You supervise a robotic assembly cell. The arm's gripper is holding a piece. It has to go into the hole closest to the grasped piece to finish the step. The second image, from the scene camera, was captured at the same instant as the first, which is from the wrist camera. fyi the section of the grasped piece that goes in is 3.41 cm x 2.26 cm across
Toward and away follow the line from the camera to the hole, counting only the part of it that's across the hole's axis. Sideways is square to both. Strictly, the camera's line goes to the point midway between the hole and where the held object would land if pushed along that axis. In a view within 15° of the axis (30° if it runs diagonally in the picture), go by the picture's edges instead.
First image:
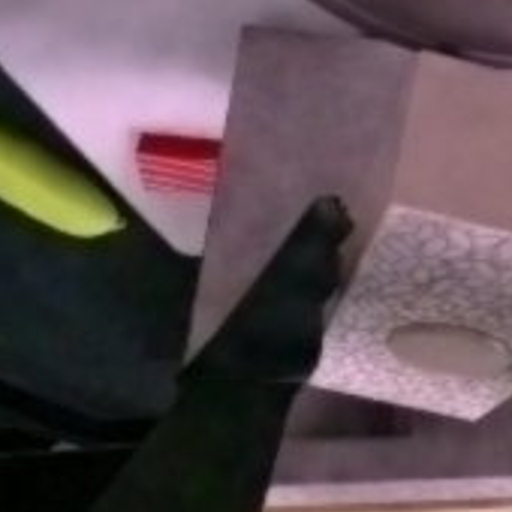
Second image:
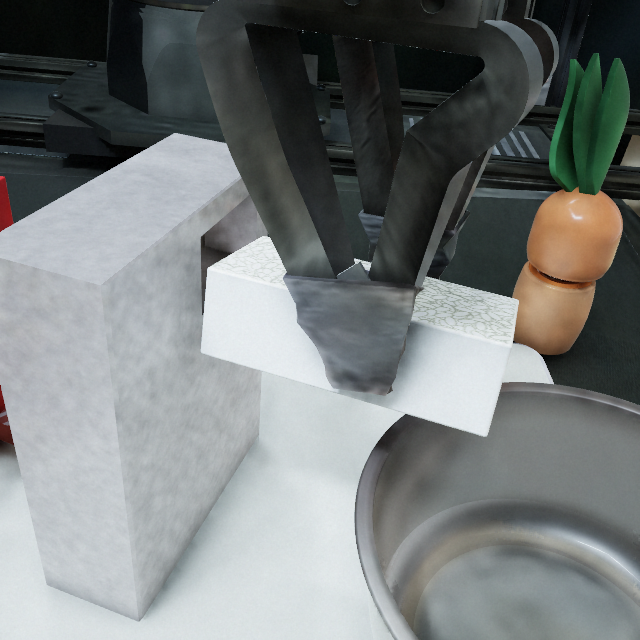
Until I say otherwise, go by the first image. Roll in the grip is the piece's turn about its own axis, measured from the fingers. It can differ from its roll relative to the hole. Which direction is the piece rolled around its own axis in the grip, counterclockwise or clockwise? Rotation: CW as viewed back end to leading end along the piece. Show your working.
Across its leading end, its midline runs from [314, 322] to [479, 360]
Square in the fingers, that would run from [313, 326] to [479, 356]
So it's rolled about 3° clockwise
Answer: clockwise
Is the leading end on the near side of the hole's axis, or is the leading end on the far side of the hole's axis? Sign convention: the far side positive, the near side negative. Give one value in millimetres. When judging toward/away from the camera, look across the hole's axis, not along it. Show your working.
The first image: leading end at [398, 341], hole at [323, 372]
The second image: leading end at [233, 290], hole at [231, 249]
Let g be the gap along the axis, d the offset away from the first image's camera, and s the offset to the right in the first image
s ≈ 10.1 mm
In the first image it looks 10.2 mm out along the axis: 0.27 g + 0.95 d - 0.13 s = 10.2
In the second image it looks 2.9 mm out along the axis: 0.93 g + 0.01 d - 0.38 s = 2.9
Solving: g = 7.1 mm, d = 10.1 mm
Answer: 10.1
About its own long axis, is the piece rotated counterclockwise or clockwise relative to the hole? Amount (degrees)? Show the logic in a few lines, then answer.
Across its leading end, its midline runs from [314, 322] to [479, 360]
Matched to the hole, that would run from [311, 340] to [479, 343]
So it's rolled about 11° clockwise
Answer: 11° clockwise
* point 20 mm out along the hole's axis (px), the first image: [336, 340]
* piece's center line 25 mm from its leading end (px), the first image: [428, 295]
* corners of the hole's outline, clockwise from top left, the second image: [200, 236], [257, 187], [255, 259], [202, 316]
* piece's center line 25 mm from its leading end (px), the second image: [323, 314]
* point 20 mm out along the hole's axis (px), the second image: [298, 266]
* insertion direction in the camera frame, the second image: [-0.94, -0.25, 0.23]
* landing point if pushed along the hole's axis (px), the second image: [208, 284]
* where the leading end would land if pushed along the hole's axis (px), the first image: [391, 352]
